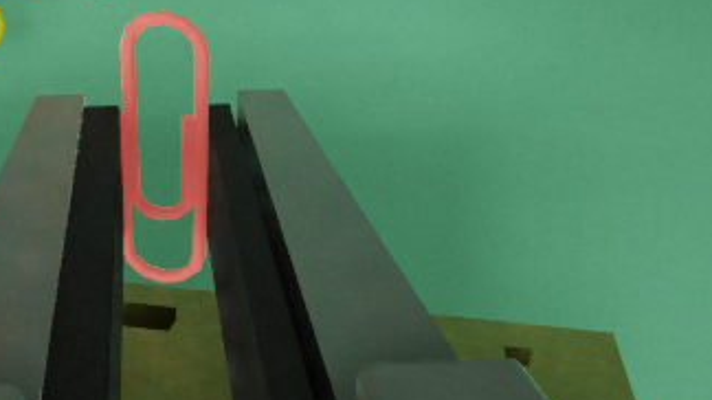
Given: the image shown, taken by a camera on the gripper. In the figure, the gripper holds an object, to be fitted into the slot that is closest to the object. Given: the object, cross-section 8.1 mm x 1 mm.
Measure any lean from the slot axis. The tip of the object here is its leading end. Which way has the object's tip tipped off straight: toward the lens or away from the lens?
Away from the lens, by 5°.

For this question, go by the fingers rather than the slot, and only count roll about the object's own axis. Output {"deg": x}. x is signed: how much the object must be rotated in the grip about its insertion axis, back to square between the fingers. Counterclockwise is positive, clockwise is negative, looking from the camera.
{"deg": 15}

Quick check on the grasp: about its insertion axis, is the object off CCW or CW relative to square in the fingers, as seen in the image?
CW

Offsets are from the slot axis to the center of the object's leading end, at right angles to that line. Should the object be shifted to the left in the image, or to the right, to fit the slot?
It should be shifted to the left.

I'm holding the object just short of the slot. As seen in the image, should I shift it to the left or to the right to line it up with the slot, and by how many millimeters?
To the left, 4 mm

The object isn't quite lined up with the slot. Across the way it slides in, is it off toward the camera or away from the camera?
toward
